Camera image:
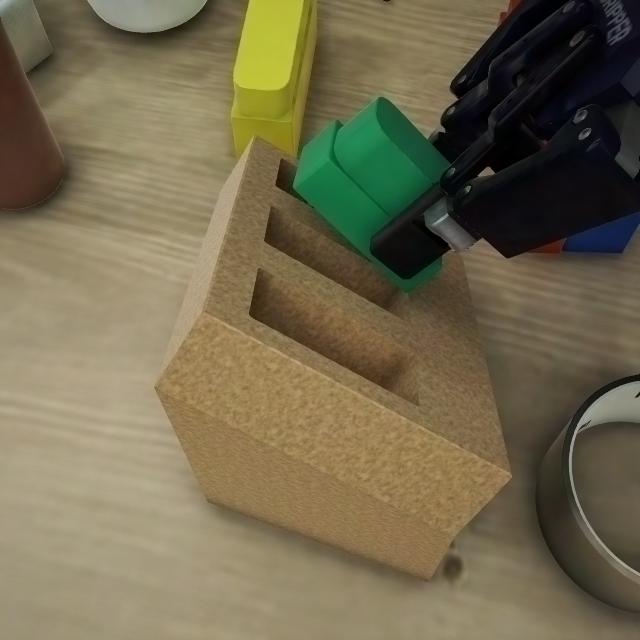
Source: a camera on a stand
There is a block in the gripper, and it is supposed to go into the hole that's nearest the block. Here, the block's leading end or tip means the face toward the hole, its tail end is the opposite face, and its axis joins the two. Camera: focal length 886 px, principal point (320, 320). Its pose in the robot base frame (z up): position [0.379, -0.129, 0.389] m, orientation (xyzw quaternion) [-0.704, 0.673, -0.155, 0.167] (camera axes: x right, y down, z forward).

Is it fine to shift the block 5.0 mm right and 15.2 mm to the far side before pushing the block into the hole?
Not yet. That move goes the wrong way. Tilt the block's tail end 16 degrees left and 5 degrees to the far side, pivoting on its leading end. Move the block 5.0 mm right and 15.2 mm to the near side. Then guide it straight in.
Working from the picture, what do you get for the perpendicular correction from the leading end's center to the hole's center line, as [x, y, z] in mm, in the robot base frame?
[-13.7, -1.1, 8.2]
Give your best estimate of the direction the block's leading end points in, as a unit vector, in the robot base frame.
[-0.25, 0.70, -0.67]
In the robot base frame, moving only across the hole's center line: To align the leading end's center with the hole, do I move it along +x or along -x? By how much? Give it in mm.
-x, 13.7 mm
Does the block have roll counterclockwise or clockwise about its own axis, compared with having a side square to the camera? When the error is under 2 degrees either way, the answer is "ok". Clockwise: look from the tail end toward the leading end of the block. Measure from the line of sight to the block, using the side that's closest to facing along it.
counterclockwise
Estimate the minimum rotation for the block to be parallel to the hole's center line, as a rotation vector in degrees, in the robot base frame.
[-10, 8, 12]
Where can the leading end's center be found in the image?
(354, 220)
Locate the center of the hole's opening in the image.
(340, 263)
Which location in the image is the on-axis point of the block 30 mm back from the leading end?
(413, 176)
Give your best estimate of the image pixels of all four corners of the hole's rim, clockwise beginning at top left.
(271, 205), (407, 283), (411, 324), (263, 241)
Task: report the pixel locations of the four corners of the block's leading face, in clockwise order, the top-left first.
(303, 146), (409, 248), (406, 294), (291, 187)
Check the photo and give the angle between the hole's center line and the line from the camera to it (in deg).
67 degrees
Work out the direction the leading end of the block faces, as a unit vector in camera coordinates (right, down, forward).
[-0.71, 0.49, 0.51]
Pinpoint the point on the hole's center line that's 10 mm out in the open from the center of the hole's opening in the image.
(354, 243)
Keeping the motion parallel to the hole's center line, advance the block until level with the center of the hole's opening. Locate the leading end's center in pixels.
(338, 243)
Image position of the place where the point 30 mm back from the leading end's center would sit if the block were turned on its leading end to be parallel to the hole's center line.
(398, 158)
